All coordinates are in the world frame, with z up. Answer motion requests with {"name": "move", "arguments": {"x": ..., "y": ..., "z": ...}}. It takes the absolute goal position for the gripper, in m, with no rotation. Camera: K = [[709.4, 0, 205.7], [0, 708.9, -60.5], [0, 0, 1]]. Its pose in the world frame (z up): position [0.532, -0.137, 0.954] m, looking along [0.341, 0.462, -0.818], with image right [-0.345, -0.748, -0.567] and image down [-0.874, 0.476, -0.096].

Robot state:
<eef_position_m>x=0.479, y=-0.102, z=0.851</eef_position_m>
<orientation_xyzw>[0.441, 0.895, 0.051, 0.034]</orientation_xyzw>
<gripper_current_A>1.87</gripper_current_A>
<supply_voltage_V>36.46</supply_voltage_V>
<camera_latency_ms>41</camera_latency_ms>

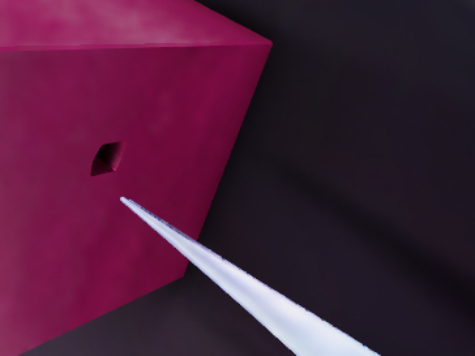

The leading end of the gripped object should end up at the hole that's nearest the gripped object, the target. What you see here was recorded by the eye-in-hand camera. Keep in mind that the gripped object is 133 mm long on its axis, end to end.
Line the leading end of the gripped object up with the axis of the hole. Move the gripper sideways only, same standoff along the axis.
{"name": "move", "arguments": {"x": 0.480, "y": -0.103, "z": 0.846}}
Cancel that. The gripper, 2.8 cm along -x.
{"name": "move", "arguments": {"x": 0.451, "y": -0.102, "z": 0.851}}
